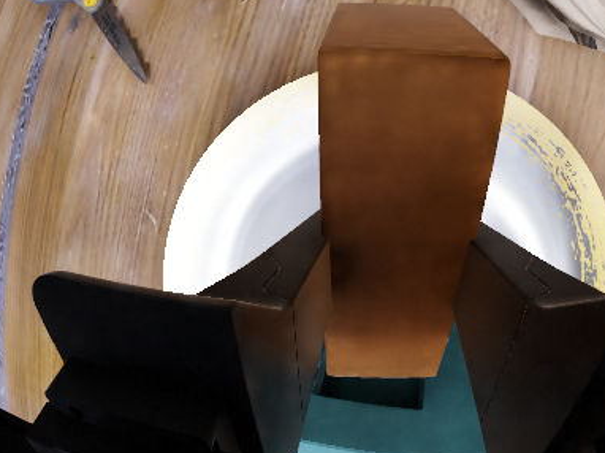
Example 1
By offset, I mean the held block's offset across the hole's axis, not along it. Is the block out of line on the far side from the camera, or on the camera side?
On the camera side, 1.7 mm.
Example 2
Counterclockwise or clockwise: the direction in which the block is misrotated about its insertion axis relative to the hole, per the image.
counterclockwise
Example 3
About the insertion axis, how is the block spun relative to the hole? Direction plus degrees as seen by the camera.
CCW 8°
